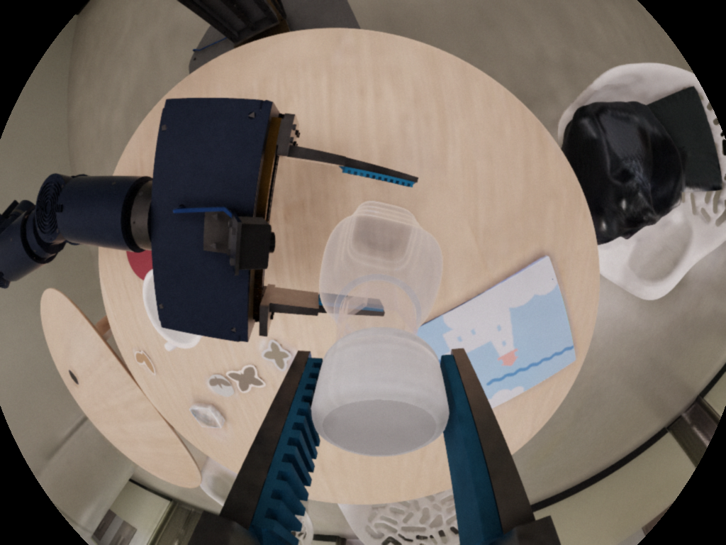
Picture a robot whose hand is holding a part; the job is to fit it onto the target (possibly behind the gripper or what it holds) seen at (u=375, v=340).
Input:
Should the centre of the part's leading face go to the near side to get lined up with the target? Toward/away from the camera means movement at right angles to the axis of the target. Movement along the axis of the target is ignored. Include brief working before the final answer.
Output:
Leading end at [380, 367], target at [375, 340]
Gap along the axis ≈ 11.7 mm
Pushed straight on, it lands at [381, 344]
Its miss has a component of 4.0 px to the far side
Scale that way ≈ 2.57 px/mm
Offset = 4.0 / 2.57 = 1.6 mm
So: Yes

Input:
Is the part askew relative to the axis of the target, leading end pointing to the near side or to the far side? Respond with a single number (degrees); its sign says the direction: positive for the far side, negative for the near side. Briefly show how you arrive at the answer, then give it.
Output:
If it were straight, the part would be seen about 39° from end-on
It's seen about 46° from end-on
Its rear end leans 46 - 39 = 7° to the far side, so its leading end points to the near side
So: -7
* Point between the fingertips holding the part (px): [381, 376]
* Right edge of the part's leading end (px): [435, 367]
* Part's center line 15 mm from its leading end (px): [379, 409]
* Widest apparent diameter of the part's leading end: 110 px
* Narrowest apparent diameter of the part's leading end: 76 px
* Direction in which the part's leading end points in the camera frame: [0.06, -0.43, 0.90]
